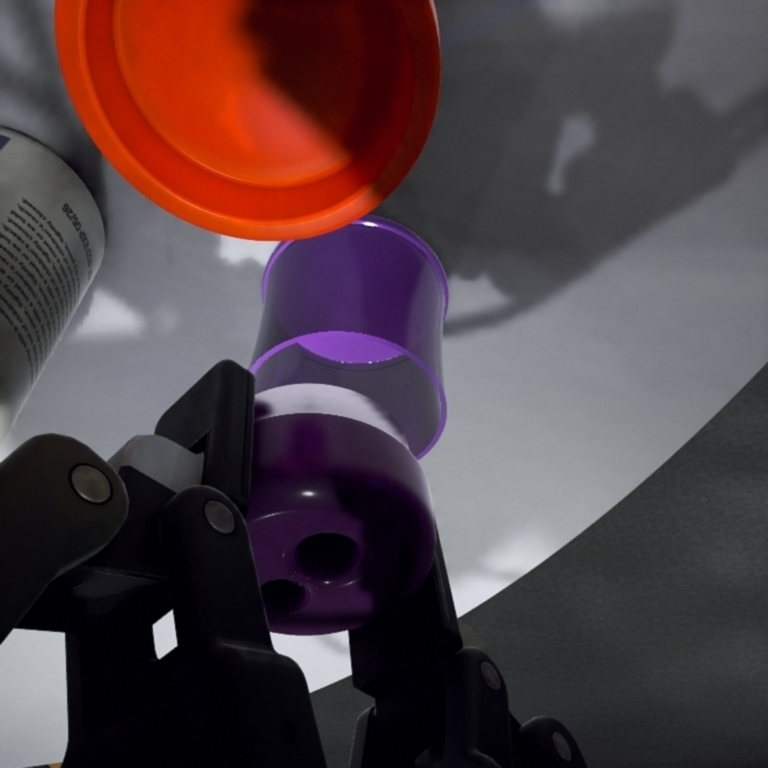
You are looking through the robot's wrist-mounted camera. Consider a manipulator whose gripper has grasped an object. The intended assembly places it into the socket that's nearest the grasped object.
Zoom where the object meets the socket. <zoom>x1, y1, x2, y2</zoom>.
<zoom>90, 250, 560, 720</zoom>
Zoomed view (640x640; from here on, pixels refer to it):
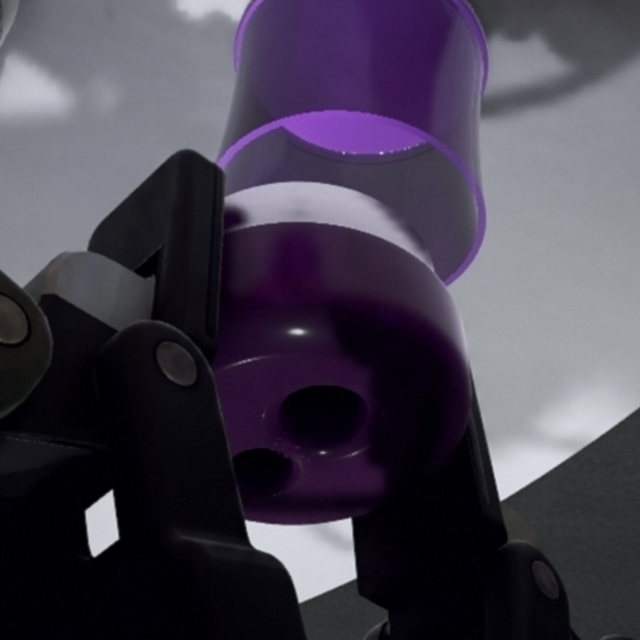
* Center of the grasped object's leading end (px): [299, 288]
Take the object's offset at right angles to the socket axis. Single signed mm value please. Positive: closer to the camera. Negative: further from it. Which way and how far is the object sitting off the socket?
-2.4
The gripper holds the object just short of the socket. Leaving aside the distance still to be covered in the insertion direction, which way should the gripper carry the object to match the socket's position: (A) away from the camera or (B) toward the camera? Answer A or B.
B
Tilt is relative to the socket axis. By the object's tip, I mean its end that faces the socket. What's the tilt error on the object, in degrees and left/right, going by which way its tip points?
5° left
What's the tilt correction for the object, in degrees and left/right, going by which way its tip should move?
5° right
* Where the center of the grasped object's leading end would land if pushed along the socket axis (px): [308, 227]
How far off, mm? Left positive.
5.6 mm
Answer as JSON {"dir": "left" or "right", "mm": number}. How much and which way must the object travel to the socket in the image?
{"dir": "right", "mm": 5.6}
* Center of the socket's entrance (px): [345, 220]
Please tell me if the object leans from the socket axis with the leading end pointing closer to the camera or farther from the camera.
Farther
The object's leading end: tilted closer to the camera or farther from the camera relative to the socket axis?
Farther
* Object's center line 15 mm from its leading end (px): [298, 365]
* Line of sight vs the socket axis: 45 deg
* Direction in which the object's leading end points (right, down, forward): [-0.06, -0.61, 0.79]
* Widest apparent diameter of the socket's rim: 264 px
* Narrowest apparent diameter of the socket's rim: 187 px
